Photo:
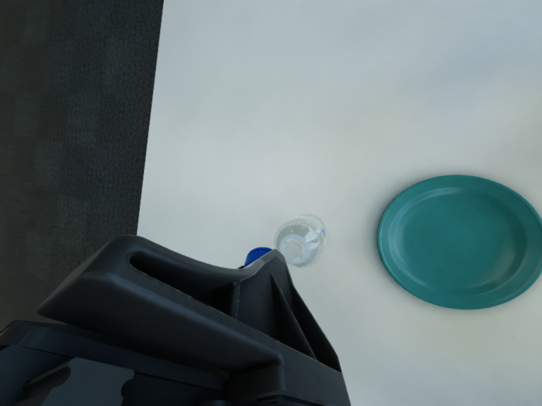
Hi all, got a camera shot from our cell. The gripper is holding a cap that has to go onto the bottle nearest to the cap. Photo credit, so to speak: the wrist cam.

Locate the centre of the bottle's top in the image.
[291, 252]
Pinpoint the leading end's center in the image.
[264, 261]
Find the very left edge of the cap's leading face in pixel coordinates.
[246, 262]
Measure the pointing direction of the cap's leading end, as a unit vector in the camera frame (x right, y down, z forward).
[0.11, -0.43, 0.90]
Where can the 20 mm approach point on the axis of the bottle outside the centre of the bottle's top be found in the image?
[286, 258]
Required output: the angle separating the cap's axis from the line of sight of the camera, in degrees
44°
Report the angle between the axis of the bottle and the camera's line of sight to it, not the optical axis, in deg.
20°
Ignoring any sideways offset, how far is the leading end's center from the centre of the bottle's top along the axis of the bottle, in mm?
Hard to tell at this size: about 39 to 60 mm. A closer look would help.
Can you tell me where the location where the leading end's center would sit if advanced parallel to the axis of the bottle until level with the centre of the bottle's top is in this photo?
[279, 248]
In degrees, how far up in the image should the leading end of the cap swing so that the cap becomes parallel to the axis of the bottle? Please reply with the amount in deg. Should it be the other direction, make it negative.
-24
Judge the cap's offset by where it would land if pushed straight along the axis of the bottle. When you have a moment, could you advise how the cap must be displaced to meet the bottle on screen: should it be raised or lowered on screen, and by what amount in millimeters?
Lowered, 2.7 mm
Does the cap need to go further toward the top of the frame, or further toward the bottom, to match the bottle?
Further toward the bottom
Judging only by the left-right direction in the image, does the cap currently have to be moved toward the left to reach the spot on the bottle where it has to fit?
No
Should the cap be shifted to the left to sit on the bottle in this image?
No
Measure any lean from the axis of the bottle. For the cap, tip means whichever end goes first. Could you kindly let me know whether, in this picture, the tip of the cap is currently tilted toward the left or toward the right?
The tip is tilted toward the left.
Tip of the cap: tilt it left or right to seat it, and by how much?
Right by 10°
